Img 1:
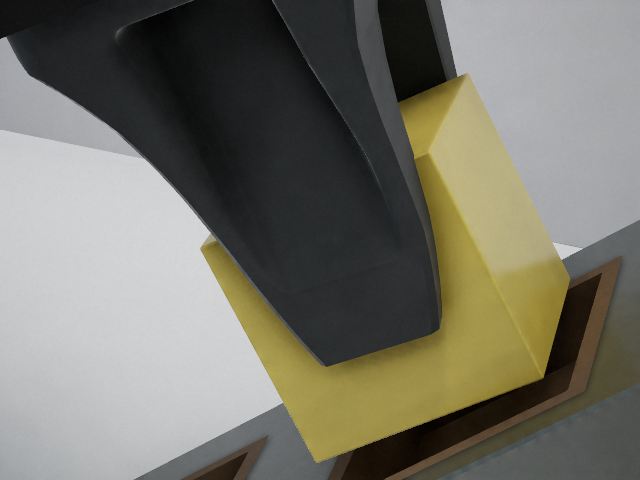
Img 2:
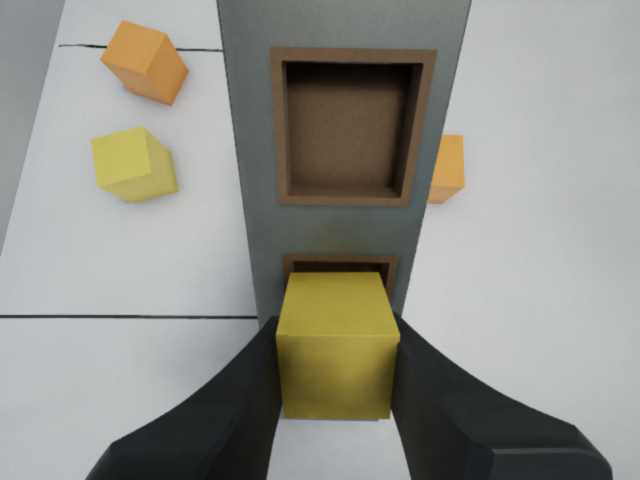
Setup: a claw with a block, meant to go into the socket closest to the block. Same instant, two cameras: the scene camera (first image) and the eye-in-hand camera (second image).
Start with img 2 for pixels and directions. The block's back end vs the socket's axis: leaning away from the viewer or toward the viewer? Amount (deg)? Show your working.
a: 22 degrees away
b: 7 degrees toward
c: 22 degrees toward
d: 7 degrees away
Leading end at (334, 308)
30 mm back along its center line: (336, 358)
If it were straight, that would be at (336, 364)
The difference has a component of 5.7 px toward the viewer
At about 1.7 px/mm, that's 5.7 / 1.7 = 3.4 mm
Its back end leans asin(3.4 / 30) = 7° that way, so its leading end points away from the viewer
Answer: b

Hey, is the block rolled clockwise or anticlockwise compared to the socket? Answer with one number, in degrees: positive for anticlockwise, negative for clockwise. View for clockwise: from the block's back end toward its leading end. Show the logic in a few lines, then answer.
Across its leading end, its midline runs from (292, 308) to (376, 308)
Matched to the socket, that would run from (292, 307) to (375, 309)
So it's rolled about 2° anticlockwise
Answer: 2

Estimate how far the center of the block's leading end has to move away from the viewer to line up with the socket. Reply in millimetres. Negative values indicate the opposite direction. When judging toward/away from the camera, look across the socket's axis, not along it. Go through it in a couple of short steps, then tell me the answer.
Img 2: leading end at (334, 308), socket at (337, 299)
Img 1: leading end at (447, 368), socket at (469, 385)
Let g be the gap along the axis, d the offset away from img 2's camera, and s the offset to the right in img 2
s ≈ -1.9 mm
In img 2 it looks 4.1 mm out along the axis: 0.67 g + 0.74 d + 0.01 s = 4.1
In img 1 it looks 4.3 mm out along the axis: 0.95 g + 0.09 d - 0.28 s = 4.3
Solving: g = 3.8 mm, d = 2.2 mm
Answer: -2.2

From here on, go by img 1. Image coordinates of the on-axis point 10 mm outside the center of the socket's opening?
(436, 336)

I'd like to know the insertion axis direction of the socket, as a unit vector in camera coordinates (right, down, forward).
[0.55, 0.81, 0.21]

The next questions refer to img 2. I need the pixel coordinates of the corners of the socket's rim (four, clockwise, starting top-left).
(290, 260), (389, 262), (377, 333), (293, 331)

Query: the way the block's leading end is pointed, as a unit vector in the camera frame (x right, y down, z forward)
[0.02, -0.40, 0.92]

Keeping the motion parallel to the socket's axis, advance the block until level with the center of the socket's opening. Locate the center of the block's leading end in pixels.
(333, 303)

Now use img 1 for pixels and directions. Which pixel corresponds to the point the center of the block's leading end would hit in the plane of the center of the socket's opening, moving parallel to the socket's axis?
(459, 386)
